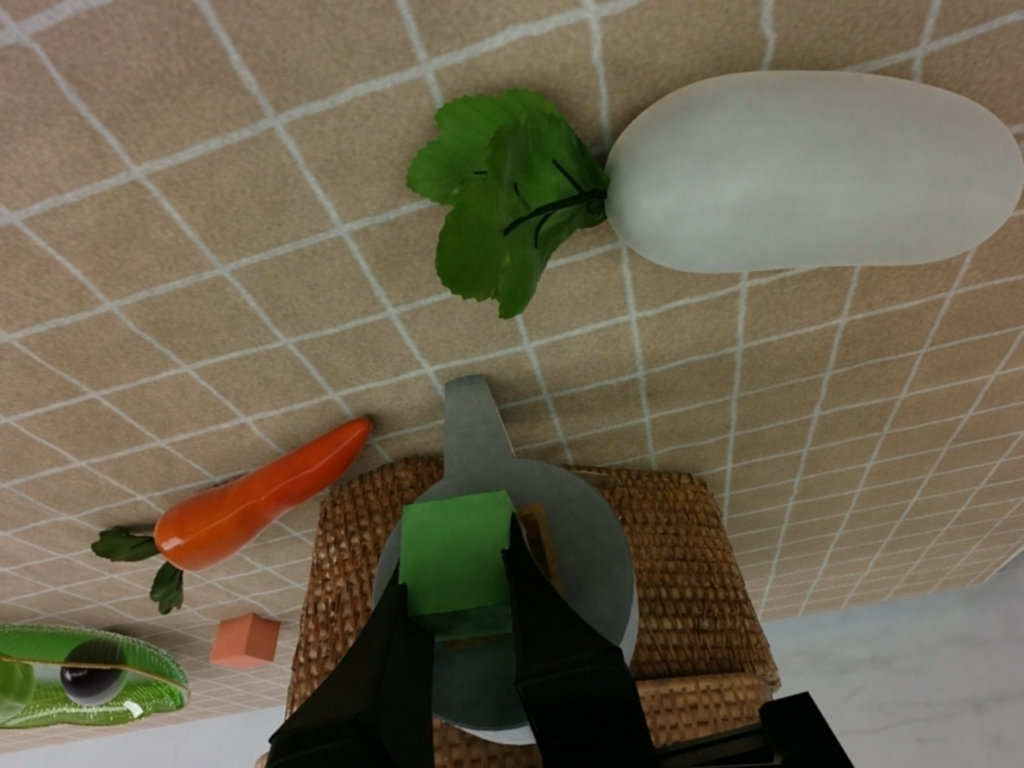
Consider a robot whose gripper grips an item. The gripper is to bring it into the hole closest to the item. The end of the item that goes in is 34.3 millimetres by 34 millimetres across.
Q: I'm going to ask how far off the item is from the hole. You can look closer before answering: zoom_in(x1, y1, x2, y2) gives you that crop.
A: zoom_in(340, 468, 640, 768)
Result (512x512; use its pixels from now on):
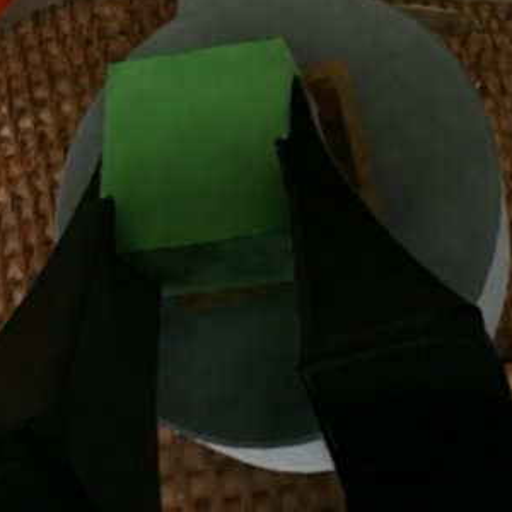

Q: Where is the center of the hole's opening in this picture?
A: (268, 177)

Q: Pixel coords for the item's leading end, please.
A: (244, 197)

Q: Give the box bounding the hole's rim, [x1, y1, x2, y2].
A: [175, 75, 374, 294]

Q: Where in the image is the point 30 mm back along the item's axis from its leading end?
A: (201, 146)

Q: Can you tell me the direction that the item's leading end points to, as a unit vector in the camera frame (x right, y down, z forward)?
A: [0.21, 0.60, 0.78]

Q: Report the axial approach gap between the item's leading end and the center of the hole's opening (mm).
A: 1.0 mm

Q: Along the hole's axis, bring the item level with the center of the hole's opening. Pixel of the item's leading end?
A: (245, 199)

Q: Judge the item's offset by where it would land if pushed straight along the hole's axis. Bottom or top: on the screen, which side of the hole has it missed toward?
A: bottom

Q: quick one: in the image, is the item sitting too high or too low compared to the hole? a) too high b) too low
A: b

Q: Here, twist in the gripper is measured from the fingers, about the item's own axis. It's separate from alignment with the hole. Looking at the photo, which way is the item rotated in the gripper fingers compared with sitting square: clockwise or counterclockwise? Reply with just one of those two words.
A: clockwise

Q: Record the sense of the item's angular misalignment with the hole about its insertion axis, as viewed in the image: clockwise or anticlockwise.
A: clockwise

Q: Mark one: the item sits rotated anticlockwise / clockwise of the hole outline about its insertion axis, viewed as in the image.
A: clockwise

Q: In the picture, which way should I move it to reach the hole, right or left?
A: right

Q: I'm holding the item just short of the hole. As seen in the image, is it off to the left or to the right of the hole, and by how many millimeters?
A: To the left, 4.7 mm

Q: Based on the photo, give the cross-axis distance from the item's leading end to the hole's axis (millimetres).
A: 6.2 mm
